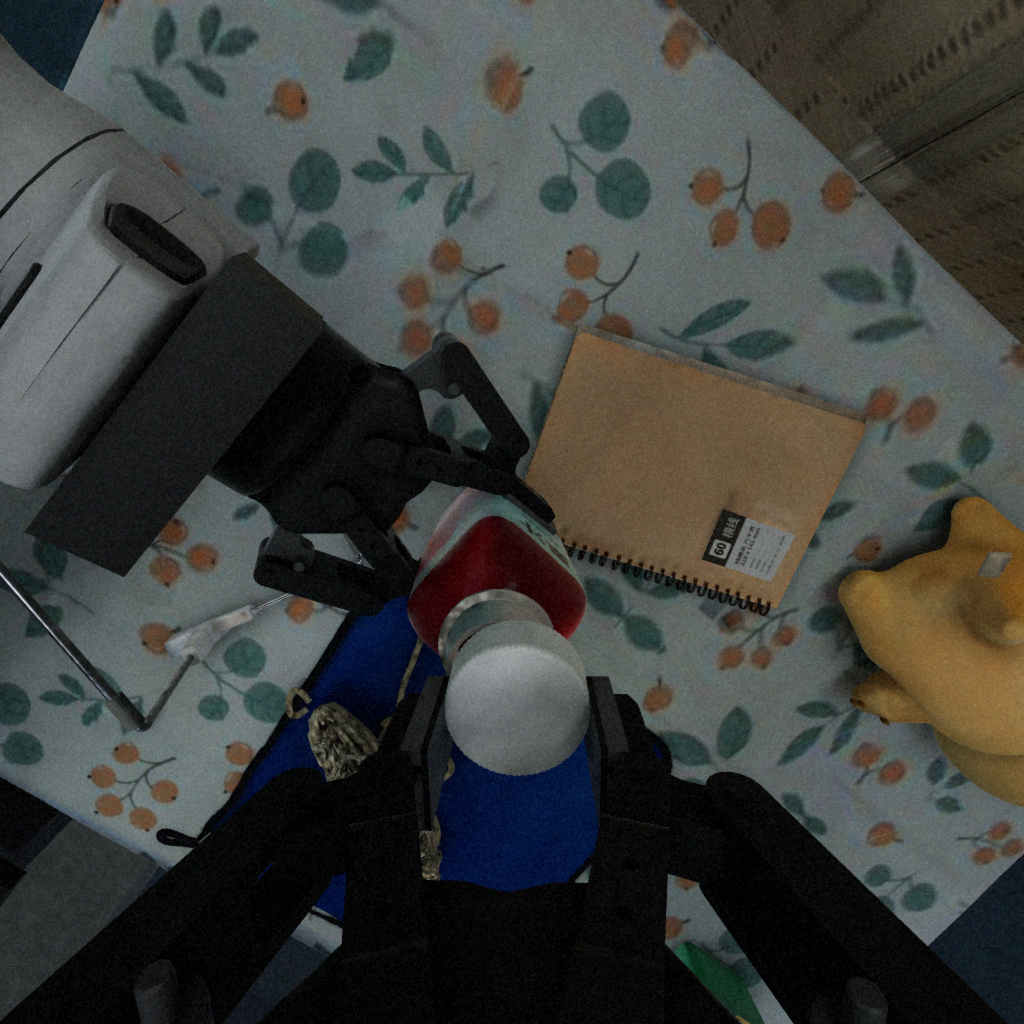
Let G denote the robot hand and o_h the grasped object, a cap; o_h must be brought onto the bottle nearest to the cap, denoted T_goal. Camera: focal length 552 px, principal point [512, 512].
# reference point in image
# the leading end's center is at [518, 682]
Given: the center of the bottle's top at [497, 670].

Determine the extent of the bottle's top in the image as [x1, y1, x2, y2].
[445, 622, 549, 716]
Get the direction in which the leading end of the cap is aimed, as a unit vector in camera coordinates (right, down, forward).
[0.03, -0.21, 0.98]
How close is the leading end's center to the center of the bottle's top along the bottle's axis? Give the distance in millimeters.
7.7 mm
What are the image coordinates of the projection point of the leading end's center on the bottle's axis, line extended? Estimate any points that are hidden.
[497, 683]
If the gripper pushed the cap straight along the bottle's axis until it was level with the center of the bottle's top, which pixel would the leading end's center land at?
[517, 669]
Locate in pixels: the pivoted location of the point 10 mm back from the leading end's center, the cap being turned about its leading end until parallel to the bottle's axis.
[519, 701]
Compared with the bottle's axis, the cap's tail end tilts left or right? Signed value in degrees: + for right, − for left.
-3
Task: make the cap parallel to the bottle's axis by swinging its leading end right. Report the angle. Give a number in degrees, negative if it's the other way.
-3
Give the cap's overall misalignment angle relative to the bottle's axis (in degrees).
4
